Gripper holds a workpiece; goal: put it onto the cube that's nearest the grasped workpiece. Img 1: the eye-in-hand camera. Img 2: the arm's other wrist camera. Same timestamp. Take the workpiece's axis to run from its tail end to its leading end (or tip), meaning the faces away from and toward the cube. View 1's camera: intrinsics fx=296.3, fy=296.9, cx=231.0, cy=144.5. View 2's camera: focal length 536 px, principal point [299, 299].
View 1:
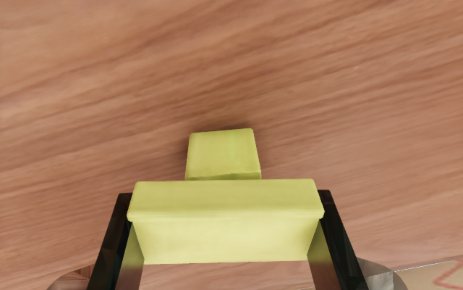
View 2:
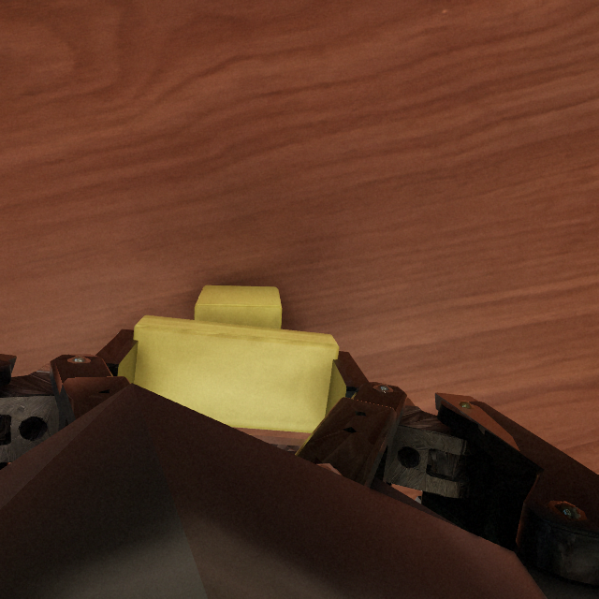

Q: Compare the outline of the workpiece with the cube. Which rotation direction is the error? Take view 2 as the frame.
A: Clockwise

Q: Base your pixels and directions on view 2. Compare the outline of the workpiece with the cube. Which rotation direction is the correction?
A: Counterclockwise

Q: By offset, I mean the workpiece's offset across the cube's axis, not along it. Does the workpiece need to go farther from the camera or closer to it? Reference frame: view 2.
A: Closer to the camera, by 5.0 mm.

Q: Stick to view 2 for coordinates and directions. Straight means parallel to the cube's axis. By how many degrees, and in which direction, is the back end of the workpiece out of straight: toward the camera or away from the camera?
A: 4°, toward the camera

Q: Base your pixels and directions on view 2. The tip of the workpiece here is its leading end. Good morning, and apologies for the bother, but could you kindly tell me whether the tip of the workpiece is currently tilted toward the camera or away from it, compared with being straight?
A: Away

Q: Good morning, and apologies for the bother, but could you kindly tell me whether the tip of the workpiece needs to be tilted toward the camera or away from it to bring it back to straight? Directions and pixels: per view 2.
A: Toward
